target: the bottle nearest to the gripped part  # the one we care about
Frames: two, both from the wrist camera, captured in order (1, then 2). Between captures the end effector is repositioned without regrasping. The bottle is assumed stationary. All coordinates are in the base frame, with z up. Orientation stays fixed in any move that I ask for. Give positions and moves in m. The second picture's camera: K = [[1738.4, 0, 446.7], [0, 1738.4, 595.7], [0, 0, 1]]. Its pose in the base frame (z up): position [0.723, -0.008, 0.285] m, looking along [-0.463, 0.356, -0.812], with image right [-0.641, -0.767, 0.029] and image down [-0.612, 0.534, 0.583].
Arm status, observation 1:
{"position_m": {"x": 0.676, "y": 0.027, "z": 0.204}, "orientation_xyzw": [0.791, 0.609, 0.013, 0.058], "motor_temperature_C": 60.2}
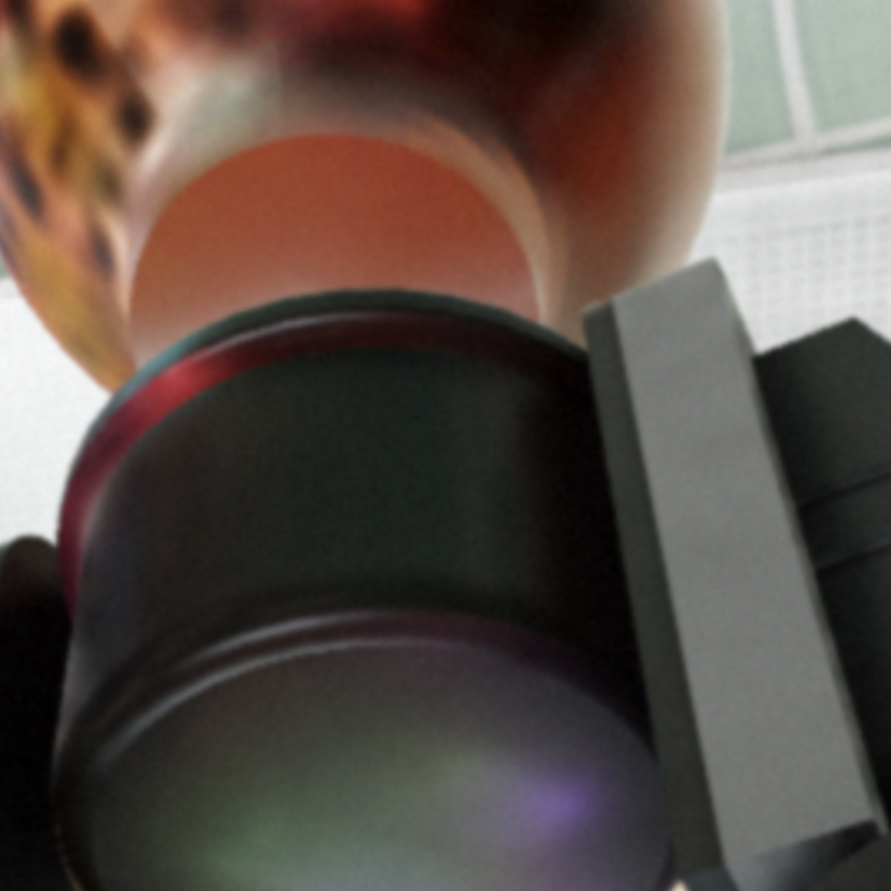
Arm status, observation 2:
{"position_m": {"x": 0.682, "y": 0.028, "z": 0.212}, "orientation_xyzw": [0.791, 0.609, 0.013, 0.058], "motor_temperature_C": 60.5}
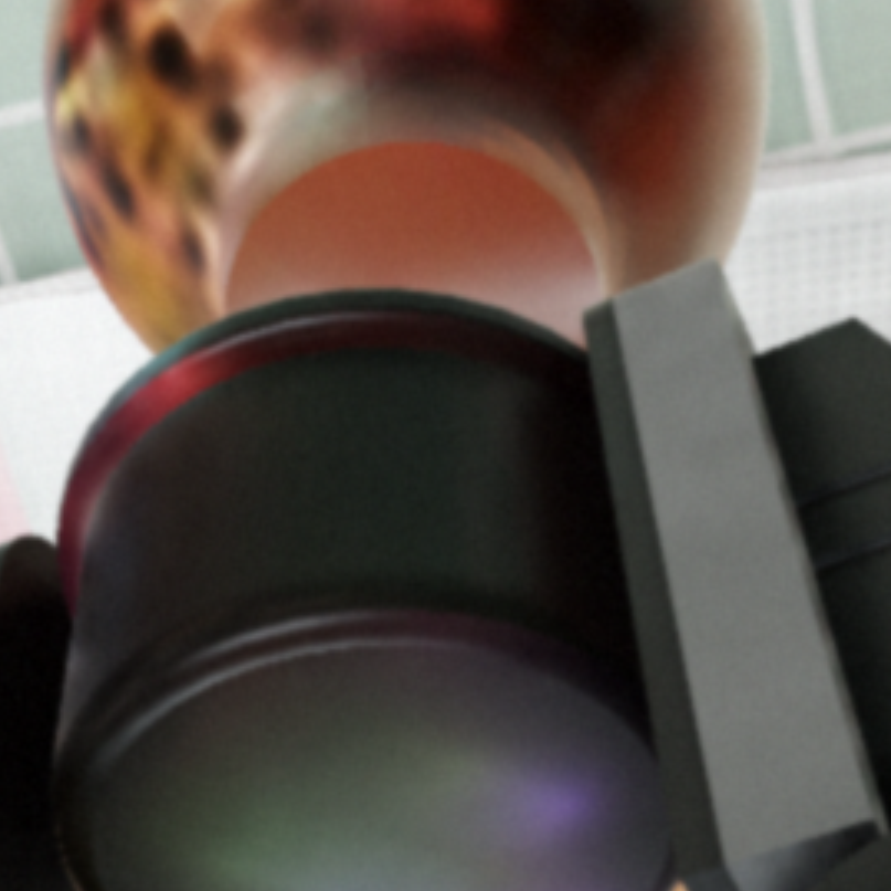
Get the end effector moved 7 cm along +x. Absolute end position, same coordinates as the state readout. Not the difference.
{"x": 0.752, "y": 0.028, "z": 0.212}
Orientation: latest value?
[0.791, 0.609, 0.013, 0.058]
